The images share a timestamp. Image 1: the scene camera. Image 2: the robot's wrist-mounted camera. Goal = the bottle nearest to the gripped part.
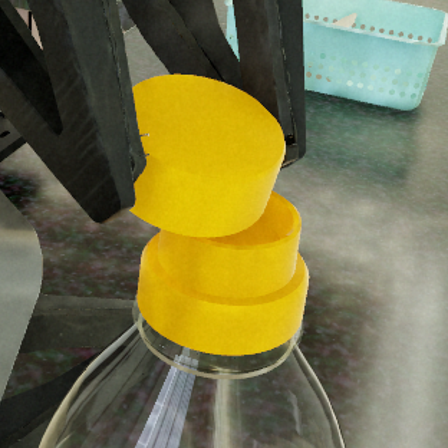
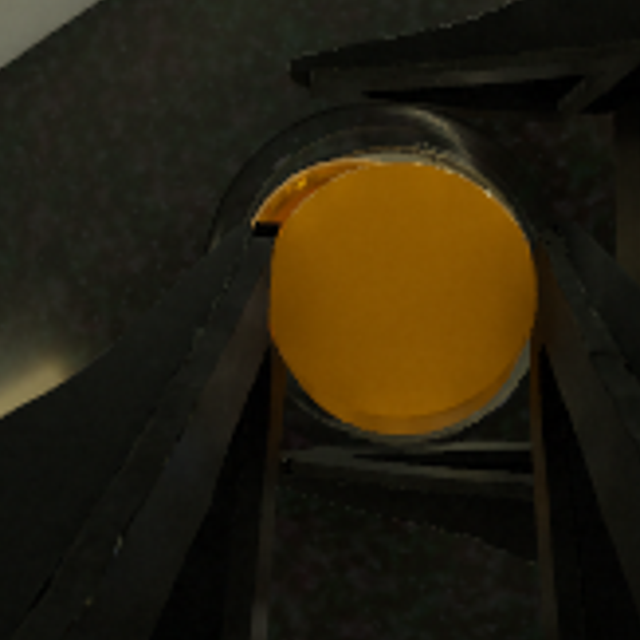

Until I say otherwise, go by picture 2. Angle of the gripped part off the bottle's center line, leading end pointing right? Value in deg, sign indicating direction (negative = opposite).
-1
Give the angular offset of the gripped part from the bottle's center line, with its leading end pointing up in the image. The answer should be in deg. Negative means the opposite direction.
-14
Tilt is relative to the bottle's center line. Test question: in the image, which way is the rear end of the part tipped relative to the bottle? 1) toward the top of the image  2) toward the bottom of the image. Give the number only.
1
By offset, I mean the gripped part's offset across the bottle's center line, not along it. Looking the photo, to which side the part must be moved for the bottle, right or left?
Left
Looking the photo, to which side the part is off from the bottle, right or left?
Right
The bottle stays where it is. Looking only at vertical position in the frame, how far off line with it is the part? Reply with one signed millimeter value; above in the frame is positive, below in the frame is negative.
-5.1 mm
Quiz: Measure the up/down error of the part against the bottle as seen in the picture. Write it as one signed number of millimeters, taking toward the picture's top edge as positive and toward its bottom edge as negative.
-5.1 mm
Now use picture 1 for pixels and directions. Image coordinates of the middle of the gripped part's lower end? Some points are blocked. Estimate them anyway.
[187, 179]
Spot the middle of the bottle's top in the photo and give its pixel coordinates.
[233, 210]
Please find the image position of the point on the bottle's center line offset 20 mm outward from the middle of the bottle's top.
[248, 106]
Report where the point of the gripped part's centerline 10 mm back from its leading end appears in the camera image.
[200, 134]
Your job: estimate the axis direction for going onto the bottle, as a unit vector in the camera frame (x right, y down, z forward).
[-0.11, 0.86, 0.49]
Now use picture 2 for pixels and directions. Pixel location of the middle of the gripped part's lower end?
[401, 312]
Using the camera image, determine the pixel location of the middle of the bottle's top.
[345, 269]
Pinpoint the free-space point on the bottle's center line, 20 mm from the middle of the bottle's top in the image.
[327, 263]
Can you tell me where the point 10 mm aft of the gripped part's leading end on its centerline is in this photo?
[400, 291]
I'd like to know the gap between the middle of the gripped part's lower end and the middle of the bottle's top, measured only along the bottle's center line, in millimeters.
5.4 mm
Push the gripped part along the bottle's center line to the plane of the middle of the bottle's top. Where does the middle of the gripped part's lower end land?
[403, 311]
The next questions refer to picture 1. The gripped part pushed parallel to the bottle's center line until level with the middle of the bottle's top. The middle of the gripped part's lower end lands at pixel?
[184, 205]
